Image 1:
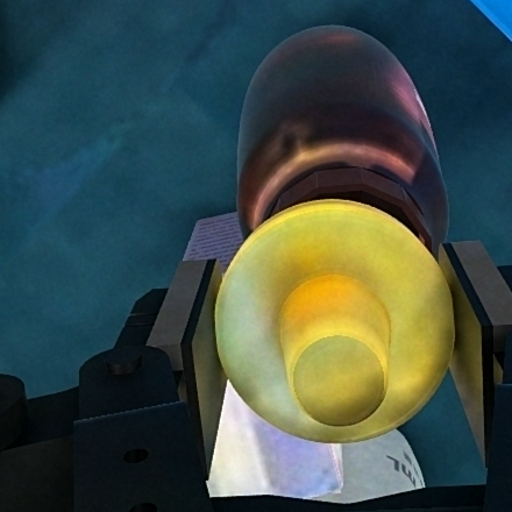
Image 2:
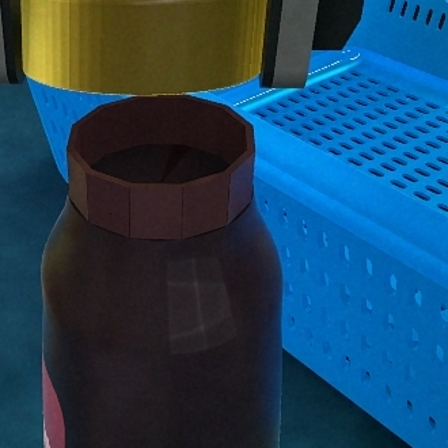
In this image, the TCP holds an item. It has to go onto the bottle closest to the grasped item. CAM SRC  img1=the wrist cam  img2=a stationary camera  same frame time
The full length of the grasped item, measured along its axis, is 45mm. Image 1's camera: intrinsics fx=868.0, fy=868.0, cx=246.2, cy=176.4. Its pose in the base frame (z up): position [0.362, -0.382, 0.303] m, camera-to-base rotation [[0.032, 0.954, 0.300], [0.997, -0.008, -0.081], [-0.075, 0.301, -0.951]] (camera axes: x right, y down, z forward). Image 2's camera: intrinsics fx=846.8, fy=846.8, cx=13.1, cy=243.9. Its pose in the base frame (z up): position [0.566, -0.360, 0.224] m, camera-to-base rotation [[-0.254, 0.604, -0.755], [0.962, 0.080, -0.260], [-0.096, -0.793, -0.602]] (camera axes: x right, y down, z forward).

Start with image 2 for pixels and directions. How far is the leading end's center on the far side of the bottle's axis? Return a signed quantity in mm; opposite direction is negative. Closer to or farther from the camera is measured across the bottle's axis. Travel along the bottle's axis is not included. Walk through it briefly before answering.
Image 2: leading end at (139, 67), bottle at (160, 137)
Image 1: leading end at (332, 308), bottle at (347, 265)
Let g be the gap along the axis, d the offset away from image 2's camera, and s the offset to the right in image 2
s ≈ -3.5 mm
In image 2 it looks 11.9 mm out along the axis: 0.86 g + 0.51 d + 0.01 s = 11.9
In image 1 it looks 7.6 mm out along the axis: 0.4 g - 0.92 d - 0.04 s = 7.6
Solving: g = 14.9 mm, d = -1.6 mm
Answer: -1.6
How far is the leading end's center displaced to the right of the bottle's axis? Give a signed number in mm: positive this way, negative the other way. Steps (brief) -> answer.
Leading end at (139, 67), bottle at (160, 137)
Gap along the axis ≈ 14.8 mm
Pushed straight on, it lands at (140, 142)
Its miss has a component of 19.7 px left
Scale that way ≈ 5.57 px/mm
Offset = 19.7 / 5.57 = 3.5 mm
Answer: -3.5
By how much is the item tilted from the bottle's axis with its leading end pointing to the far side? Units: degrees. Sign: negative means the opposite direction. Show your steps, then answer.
Leading end at (139, 67)
10 mm back along its center line: (141, 7)
If it were straight, that would be at (139, 11)
The difference has a component of 5.7 px to the far side
At about 2.38 px/mm, that's 5.7 / 2.38 = 2.4 mm
Its back end leans asin(2.4 / 10) = 14° that way, so its leading end points to the near side
Answer: -14
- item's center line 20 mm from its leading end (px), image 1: (334, 335)
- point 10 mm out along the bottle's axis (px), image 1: (349, 286)
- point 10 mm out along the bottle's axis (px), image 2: (160, 87)
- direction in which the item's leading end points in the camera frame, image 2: [0.03, 0.92, 0.40]
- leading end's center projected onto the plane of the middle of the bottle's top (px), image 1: (330, 275)
